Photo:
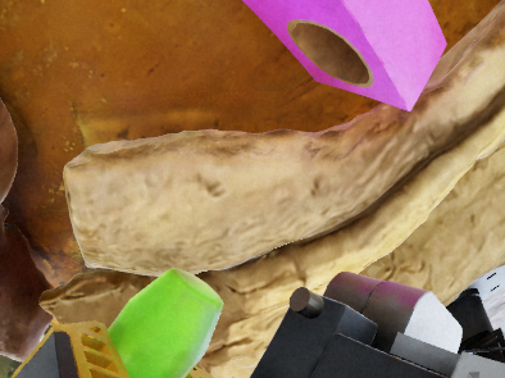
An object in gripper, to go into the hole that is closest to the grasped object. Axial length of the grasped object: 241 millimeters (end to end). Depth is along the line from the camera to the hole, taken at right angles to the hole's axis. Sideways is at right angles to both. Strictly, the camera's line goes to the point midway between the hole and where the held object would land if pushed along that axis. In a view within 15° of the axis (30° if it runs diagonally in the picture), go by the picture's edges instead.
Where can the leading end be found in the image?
(198, 284)
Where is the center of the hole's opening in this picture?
(329, 54)
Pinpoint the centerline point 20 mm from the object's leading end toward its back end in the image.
(168, 325)
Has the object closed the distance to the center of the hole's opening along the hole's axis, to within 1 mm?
No
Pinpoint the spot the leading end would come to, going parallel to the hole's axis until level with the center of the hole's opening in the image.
(366, 59)
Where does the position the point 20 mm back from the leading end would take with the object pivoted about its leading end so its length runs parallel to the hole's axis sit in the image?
(166, 320)
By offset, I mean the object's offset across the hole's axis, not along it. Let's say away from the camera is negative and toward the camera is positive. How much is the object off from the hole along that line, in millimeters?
+17.4 mm
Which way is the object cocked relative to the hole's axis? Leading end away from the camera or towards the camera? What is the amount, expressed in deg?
6° away
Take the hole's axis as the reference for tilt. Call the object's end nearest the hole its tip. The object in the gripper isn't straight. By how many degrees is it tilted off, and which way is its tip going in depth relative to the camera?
6°, tip away from the camera
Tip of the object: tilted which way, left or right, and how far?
5° to the left
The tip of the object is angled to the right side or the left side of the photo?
It is angled to the left side.
